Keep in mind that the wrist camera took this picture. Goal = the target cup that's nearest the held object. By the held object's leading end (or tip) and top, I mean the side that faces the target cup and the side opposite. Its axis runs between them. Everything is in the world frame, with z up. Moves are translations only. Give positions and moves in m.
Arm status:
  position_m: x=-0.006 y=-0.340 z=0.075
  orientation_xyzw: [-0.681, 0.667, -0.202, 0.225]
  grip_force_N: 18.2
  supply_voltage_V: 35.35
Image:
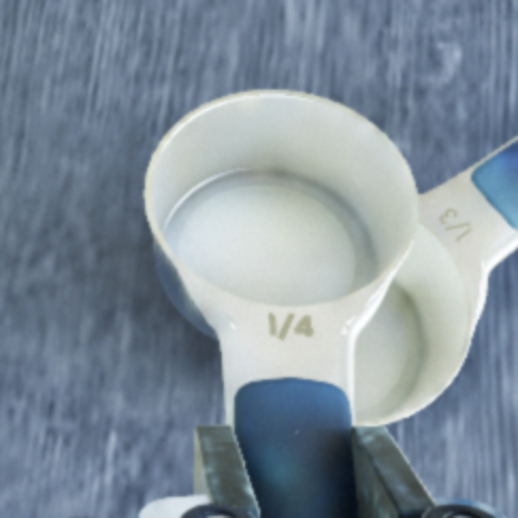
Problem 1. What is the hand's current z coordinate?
0.075 m
